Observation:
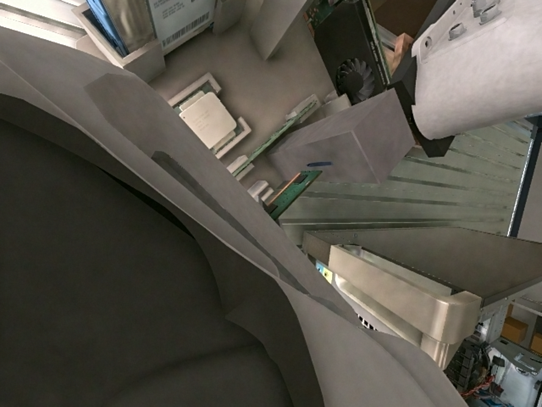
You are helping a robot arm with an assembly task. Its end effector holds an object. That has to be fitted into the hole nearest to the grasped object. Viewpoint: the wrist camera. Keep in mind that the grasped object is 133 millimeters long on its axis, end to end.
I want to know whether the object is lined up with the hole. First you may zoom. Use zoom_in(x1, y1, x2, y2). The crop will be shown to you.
zoom_in(240, 130, 340, 230)
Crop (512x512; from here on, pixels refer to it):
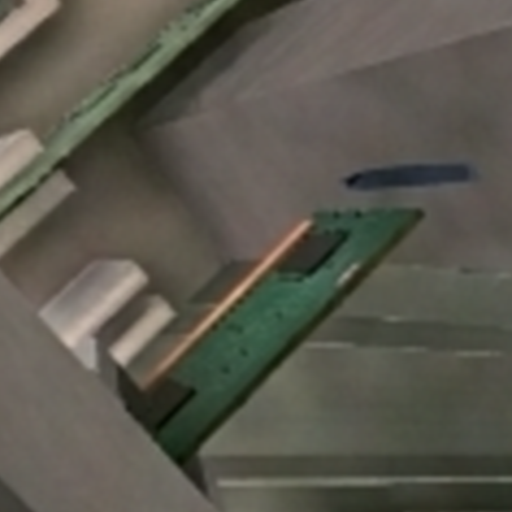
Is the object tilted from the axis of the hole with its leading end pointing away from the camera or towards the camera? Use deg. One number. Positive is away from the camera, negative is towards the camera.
-1.3
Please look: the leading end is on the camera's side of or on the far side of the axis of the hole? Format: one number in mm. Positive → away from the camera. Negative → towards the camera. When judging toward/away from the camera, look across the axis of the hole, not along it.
7.7
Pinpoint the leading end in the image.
(366, 212)
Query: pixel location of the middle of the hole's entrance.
(401, 176)
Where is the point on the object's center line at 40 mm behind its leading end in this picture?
(202, 378)
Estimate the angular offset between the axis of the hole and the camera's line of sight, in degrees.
60.4°
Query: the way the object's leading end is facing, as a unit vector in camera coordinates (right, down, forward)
[0.69, -0.70, 0.18]
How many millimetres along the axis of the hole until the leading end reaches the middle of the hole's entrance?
4.8 mm
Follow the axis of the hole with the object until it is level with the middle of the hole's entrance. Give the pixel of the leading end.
(384, 193)
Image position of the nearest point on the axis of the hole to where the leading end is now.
(382, 196)
